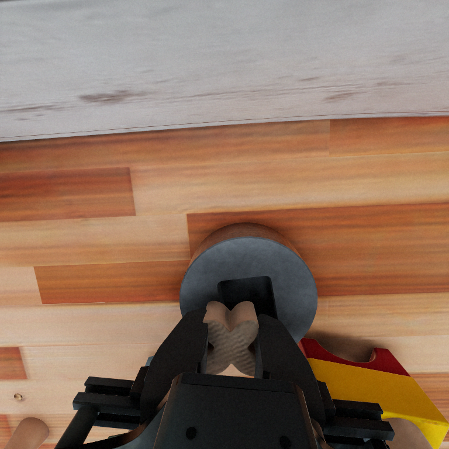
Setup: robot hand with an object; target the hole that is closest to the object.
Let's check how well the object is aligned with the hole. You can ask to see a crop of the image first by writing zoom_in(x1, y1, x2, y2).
zoom_in(140, 230, 310, 400)
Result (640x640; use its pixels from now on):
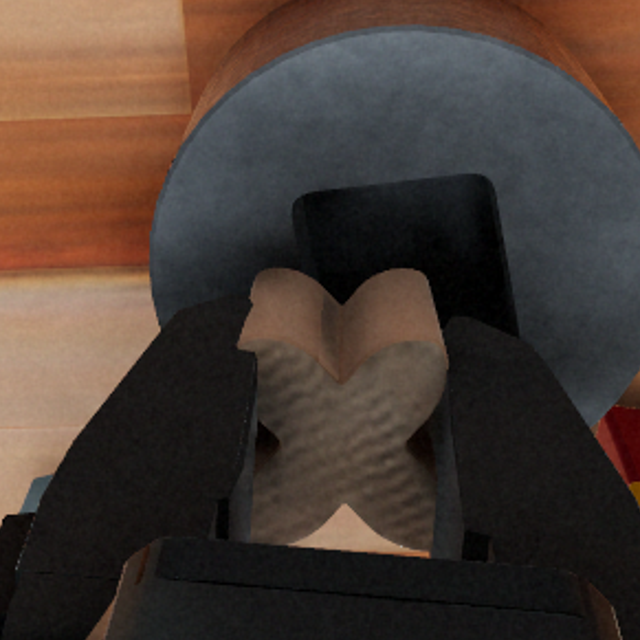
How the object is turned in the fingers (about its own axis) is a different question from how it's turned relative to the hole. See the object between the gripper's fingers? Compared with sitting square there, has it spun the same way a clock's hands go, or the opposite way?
It has spun the opposite way to a clock's hands, by 5.8°.
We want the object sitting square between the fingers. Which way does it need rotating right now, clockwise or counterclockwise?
It needs rotating clockwise, by 5.8°.
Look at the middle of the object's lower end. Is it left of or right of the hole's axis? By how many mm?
left, 9.1 mm
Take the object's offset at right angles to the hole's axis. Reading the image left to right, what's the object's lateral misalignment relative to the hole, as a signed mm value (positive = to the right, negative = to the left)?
-9.1 mm
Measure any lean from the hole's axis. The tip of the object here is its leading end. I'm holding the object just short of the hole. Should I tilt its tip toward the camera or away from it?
Toward the camera.
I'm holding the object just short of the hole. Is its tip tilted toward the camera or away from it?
Away from the camera.
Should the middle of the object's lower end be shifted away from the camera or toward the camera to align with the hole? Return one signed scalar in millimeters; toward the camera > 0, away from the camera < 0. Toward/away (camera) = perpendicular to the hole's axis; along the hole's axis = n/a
10.5
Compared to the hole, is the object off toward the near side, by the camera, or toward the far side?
Toward the far side, 10.5 mm.
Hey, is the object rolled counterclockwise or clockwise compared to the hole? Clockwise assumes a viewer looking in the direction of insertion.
clockwise
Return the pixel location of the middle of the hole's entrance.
(406, 276)
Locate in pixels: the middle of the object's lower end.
(344, 357)
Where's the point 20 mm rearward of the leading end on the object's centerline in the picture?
(344, 426)
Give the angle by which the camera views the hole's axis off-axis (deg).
30.3 deg
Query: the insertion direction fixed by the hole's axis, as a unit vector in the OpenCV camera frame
[0.04, -0.23, 0.97]
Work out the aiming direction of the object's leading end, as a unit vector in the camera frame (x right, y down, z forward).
[0.03, -0.03, 1.00]
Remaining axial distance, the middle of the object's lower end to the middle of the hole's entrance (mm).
3.2 mm
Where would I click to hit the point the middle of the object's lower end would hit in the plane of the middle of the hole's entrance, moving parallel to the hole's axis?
(344, 343)
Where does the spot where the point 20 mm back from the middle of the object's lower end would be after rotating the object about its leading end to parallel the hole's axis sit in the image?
(343, 457)
